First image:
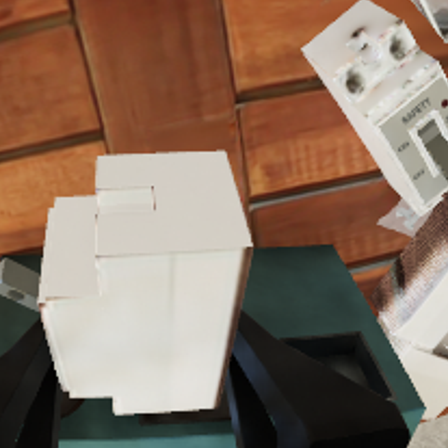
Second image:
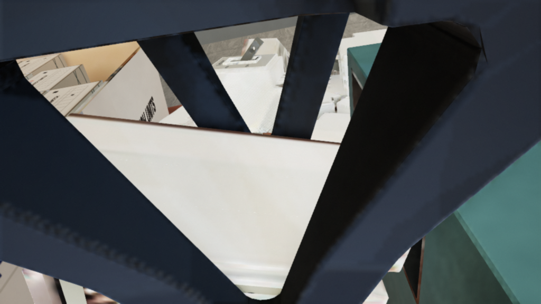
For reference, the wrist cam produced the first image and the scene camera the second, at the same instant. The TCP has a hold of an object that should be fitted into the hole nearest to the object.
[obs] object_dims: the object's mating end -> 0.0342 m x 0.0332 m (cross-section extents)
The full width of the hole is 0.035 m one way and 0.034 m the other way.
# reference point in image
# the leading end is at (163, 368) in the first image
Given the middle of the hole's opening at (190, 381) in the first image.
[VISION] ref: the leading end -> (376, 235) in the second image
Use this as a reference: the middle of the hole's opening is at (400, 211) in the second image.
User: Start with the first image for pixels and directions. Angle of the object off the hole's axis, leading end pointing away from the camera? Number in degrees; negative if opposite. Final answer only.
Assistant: 16
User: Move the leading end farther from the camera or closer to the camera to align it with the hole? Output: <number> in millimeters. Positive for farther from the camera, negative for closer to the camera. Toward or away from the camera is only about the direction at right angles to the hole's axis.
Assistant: 2.9
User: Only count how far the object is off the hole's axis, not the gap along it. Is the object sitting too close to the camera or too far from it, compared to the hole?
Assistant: Too close
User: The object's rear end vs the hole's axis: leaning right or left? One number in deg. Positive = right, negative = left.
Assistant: 0
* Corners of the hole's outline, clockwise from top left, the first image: (140, 349), (230, 345), (247, 415), (144, 421)
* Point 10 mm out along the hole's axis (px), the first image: (191, 361)
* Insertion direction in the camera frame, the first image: [0.01, 0.89, 0.45]
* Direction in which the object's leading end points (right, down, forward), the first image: [0.03, 0.74, 0.68]
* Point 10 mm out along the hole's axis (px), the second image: (364, 215)
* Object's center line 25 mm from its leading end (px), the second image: (280, 227)
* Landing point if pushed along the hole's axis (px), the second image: (412, 231)
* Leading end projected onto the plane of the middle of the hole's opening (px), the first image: (162, 385)
